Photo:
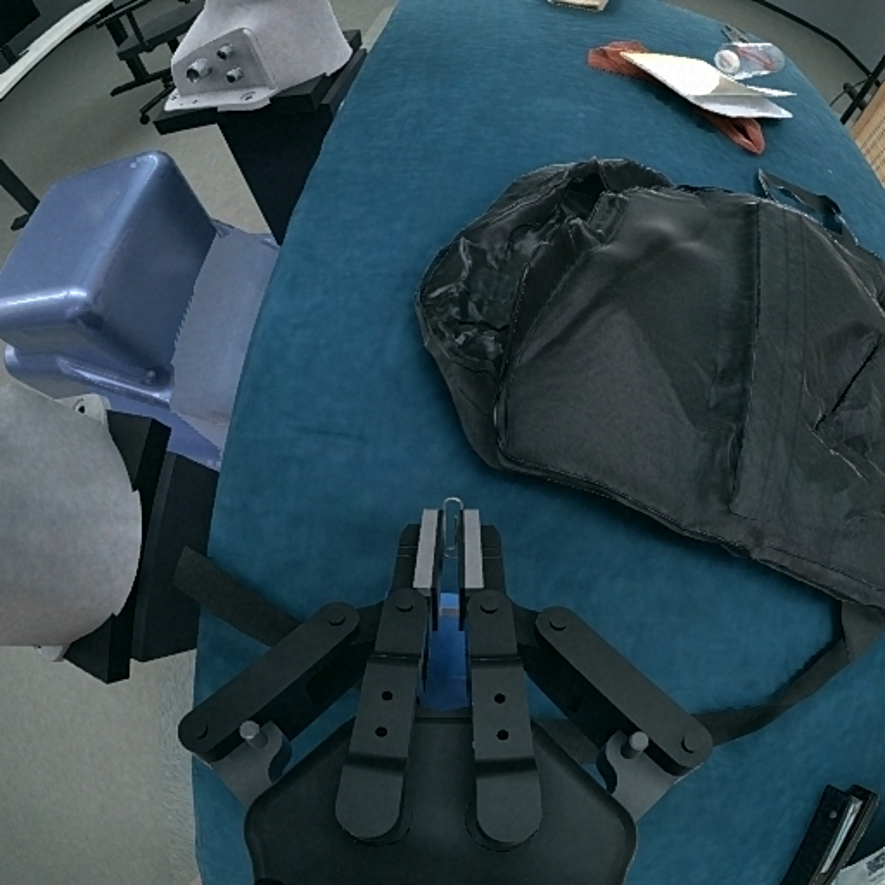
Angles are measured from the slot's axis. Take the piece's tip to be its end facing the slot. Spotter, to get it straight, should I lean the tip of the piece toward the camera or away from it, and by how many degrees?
Toward the camera, 14°
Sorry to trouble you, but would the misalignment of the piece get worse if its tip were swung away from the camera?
Yes
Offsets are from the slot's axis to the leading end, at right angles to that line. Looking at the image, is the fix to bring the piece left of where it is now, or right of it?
The fix is to bring it right.
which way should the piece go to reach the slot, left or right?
right
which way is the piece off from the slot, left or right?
left
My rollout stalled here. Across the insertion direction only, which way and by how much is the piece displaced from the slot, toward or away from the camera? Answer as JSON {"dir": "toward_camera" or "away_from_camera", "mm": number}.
{"dir": "toward_camera", "mm": 2}
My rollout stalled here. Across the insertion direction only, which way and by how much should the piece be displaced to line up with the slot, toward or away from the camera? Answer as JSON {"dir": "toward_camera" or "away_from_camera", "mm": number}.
{"dir": "away_from_camera", "mm": 2}
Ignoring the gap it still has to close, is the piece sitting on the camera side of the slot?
Yes
